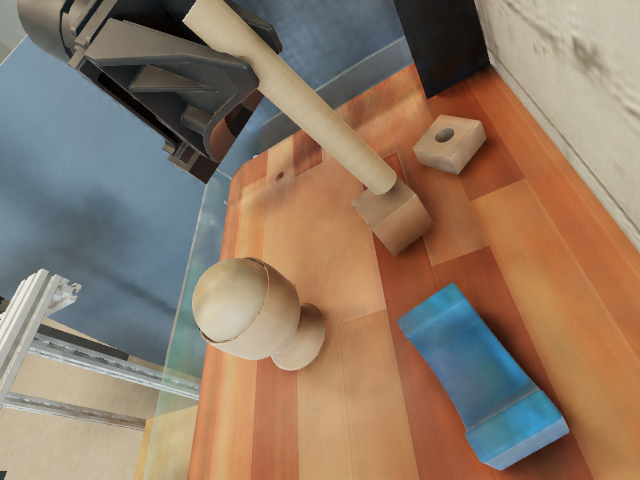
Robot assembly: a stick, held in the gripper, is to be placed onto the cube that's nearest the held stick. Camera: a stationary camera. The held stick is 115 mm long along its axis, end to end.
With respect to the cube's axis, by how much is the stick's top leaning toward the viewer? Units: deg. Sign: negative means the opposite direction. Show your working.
If it were straight, the stick would be seen about 48° from end-on
It's seen about 54° from end-on
Its top leans 54 - 48 = 6° away from the viewer, so its bottom points toward the viewer
Answer: -6
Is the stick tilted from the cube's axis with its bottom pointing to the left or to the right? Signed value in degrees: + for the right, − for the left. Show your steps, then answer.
Bottom at [384, 182]
50 mm back along its center line: [320, 120]
If it were straight, that would be at [337, 112]
The difference has a component of 17.9 px to the left
At about 2.3 px/mm, that's 17.9 / 2.3 = 7.8 mm
Its top leans asin(7.8 / 50) = 9° that way, so its bottom points to the right
Answer: +9
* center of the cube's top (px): [381, 198]
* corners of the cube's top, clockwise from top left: [350, 201], [390, 169], [417, 194], [371, 230]
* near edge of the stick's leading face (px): [389, 190]
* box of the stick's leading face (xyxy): [372, 170, 396, 195]
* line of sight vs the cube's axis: 46 degrees
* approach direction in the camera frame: [0.54, 0.51, 0.67]
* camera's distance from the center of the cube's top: 20.3 cm
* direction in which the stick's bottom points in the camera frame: [0.68, 0.48, 0.55]
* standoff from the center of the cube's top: 7.9 mm
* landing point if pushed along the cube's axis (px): [390, 191]
